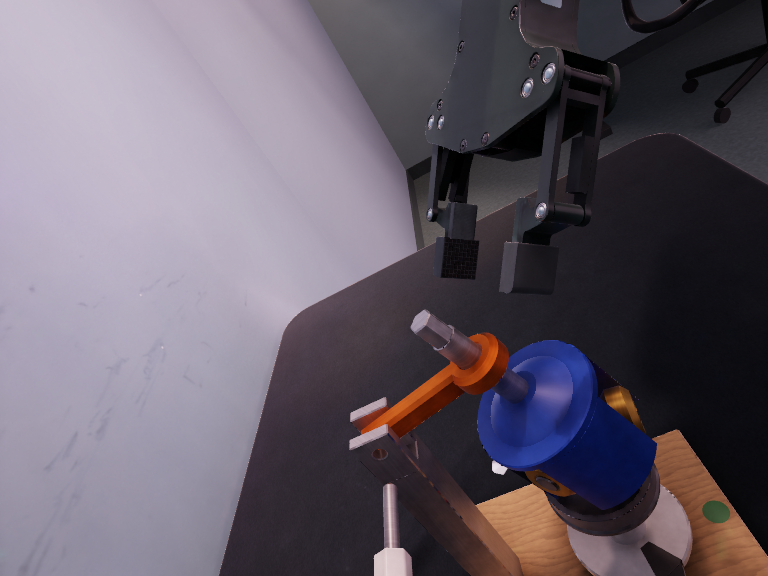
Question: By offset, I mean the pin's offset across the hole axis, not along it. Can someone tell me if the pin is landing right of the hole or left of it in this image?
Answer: It's landing right of it.
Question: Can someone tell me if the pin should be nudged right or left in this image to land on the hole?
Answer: It should be nudged left.
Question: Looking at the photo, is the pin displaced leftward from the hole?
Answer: No
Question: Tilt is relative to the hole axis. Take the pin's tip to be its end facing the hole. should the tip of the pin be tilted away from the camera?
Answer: yes
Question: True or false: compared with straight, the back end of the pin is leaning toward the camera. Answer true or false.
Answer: false
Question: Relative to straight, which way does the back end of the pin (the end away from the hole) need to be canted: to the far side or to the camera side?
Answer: Camera side
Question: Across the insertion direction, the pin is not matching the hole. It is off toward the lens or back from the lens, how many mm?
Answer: Back from the lens, 2 mm.
